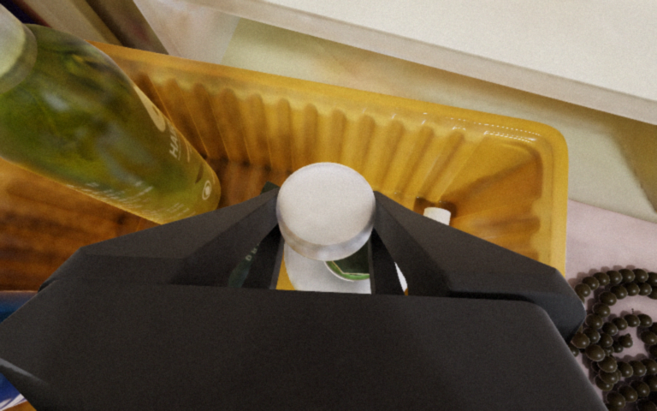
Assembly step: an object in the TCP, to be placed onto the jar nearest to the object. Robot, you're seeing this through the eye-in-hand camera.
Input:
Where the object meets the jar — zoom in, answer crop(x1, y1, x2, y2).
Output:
crop(230, 120, 420, 310)
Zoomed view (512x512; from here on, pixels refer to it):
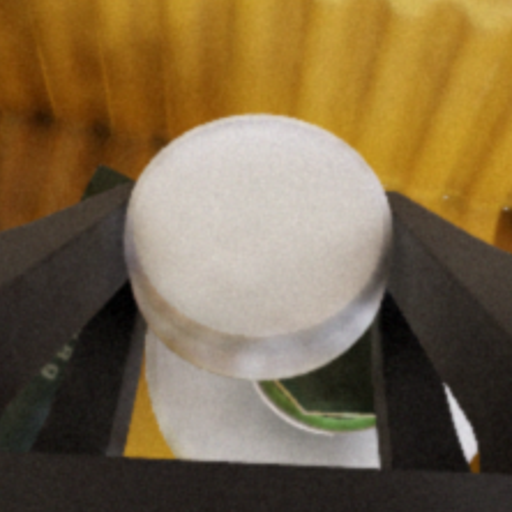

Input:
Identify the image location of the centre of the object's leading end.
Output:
[258, 259]

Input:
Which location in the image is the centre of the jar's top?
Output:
[346, 323]

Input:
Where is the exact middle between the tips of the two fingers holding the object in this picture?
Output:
[263, 227]

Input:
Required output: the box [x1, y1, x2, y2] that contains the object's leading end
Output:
[130, 154, 386, 381]

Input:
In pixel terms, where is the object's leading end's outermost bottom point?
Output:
[258, 381]

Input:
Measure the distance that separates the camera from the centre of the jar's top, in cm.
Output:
12.5 cm

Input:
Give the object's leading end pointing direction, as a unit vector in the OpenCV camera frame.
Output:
[-0.01, 0.51, 0.86]

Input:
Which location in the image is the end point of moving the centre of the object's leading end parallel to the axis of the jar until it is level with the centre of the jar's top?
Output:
[259, 284]

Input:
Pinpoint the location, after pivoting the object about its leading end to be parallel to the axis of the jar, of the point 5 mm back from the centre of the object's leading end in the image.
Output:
[258, 249]

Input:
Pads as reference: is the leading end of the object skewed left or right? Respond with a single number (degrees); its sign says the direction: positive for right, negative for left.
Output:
0

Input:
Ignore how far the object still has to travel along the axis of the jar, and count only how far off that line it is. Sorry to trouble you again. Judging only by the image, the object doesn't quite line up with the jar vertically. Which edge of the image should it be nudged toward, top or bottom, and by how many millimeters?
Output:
Bottom, 5.5 mm

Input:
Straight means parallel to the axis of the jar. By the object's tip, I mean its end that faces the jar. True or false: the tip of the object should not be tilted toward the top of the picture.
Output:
False

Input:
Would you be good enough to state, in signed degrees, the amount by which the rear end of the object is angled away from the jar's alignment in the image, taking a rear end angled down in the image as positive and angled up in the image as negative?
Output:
-16°

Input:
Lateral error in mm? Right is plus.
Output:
-12.1 mm

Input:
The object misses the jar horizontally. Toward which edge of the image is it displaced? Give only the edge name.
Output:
left

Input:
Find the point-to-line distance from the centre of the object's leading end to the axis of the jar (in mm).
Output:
13.3 mm
